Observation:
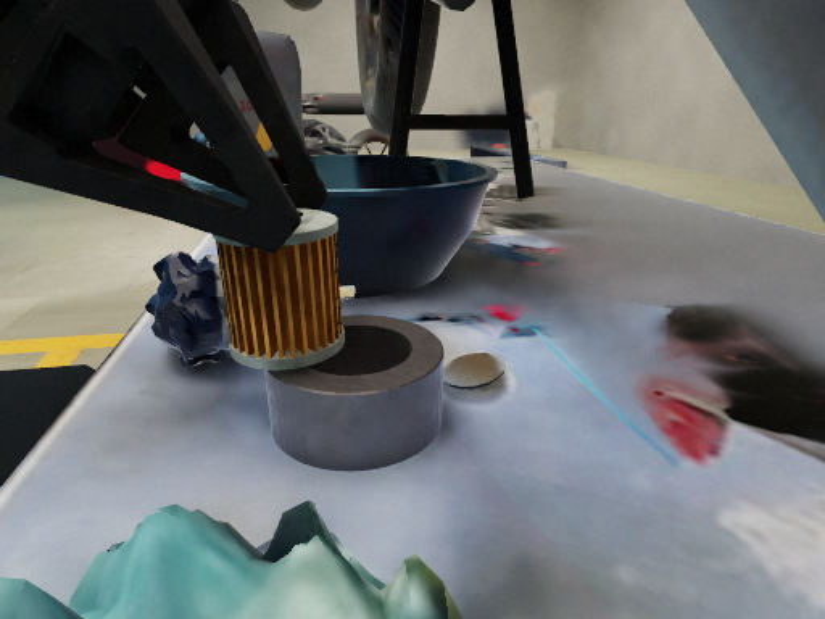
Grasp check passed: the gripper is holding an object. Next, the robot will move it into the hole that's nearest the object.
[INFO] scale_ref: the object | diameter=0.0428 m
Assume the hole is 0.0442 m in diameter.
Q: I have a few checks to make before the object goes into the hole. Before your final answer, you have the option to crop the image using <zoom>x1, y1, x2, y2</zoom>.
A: <zoom>160, 100, 640, 580</zoom>
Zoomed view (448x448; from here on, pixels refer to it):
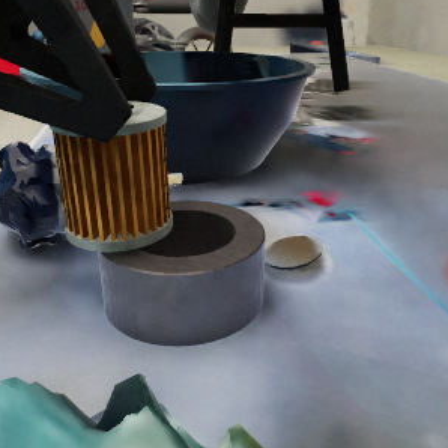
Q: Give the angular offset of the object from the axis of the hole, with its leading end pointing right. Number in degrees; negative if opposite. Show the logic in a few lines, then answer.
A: Leading end at [120, 226]
30 mm back along its center line: [113, 157]
If it were straight, that would be at [114, 157]
The difference has a component of 1.1 px left
At about 2.63 px/mm, that's 1.1 / 2.63 = 0.4 mm
Its upper end leans asin(0.4 / 30) = 1° that way, so its leading end points right
Answer: +1
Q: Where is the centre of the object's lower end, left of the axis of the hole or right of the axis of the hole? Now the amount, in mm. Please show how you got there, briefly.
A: Leading end at [120, 226], hole at [182, 231]
Gap along the axis ≈ 2.1 mm
Pushed straight in, it lands at [121, 231]
Its miss has a component of 61.6 px left
Scale that way ≈ 2.44 px/mm
Offset = 61.6 / 2.44 = 25.2 mm
Answer: Left, 25.2 mm
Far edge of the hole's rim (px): [178, 210]
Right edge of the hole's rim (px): [234, 227]
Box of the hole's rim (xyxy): [128, 210, 235, 256]
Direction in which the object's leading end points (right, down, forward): [0.00, 0.93, 0.38]
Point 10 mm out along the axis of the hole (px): [181, 209]
